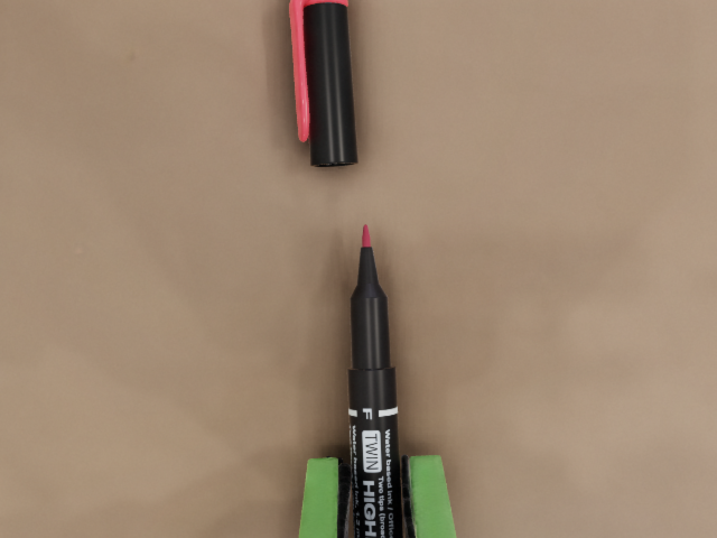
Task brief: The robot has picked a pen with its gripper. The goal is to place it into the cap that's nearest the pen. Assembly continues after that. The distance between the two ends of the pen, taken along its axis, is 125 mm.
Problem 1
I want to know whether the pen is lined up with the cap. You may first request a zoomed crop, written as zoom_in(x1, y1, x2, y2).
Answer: zoom_in(250, 120, 480, 350)
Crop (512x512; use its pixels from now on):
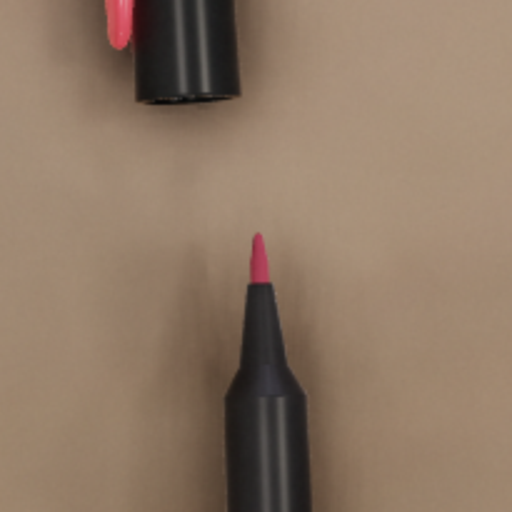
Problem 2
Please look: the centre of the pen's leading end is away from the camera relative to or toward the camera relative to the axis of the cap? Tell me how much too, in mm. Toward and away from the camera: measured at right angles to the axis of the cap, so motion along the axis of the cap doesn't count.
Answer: Hard to tell from this view: somewhere between 7 mm toward and 8 mm away. A closer look or another angle would help.
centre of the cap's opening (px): (188, 100)
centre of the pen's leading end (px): (258, 232)
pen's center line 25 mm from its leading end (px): (268, 484)
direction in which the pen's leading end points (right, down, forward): [-0.04, -1.00, 0.03]
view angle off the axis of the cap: 86.0°
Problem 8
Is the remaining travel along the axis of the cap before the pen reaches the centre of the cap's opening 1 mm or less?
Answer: no
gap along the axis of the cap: 14 mm
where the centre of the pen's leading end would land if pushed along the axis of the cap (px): (249, 94)
